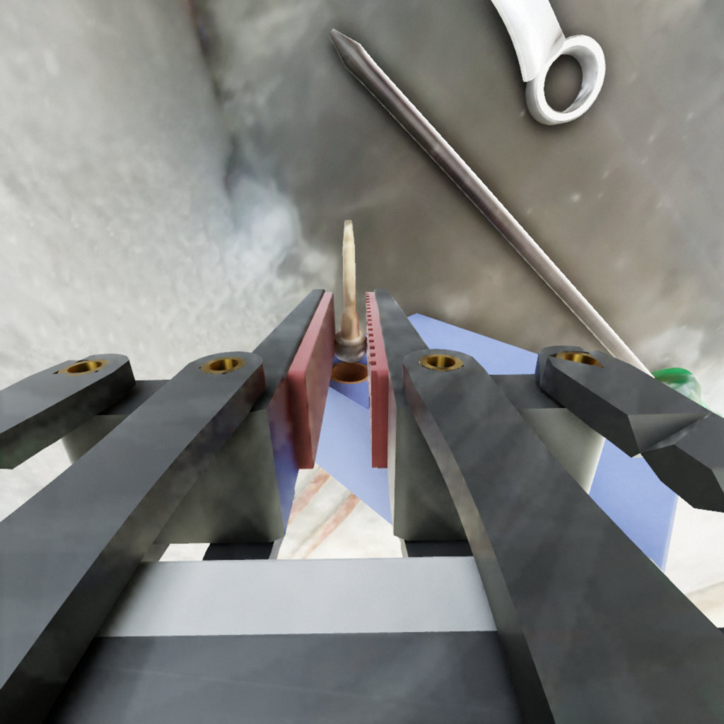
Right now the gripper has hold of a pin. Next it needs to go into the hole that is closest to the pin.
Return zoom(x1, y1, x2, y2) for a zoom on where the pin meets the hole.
zoom(250, 220, 450, 420)
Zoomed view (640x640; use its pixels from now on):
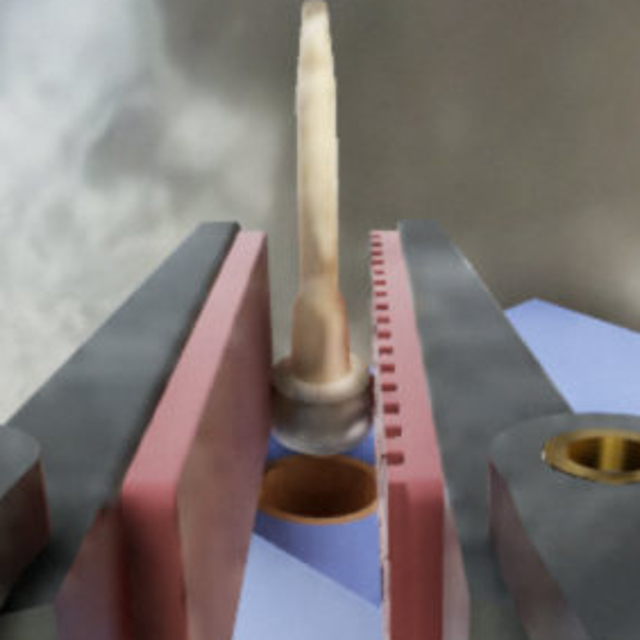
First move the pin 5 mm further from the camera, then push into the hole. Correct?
Not yet. That move goes the wrong way. Swing the pin's tail end 11° further from the camera, pivoting on its leading end. Move the pin 5 mm nearer to the camera. Then slide it straight in.
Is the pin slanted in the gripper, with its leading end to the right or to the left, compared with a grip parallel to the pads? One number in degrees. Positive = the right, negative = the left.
-1
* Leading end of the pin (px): [322, 437]
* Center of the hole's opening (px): [319, 487]
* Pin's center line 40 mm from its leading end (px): [316, 108]
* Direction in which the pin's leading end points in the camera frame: [-0.01, 0.76, 0.65]
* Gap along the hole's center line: 4 mm
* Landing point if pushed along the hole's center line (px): [321, 466]
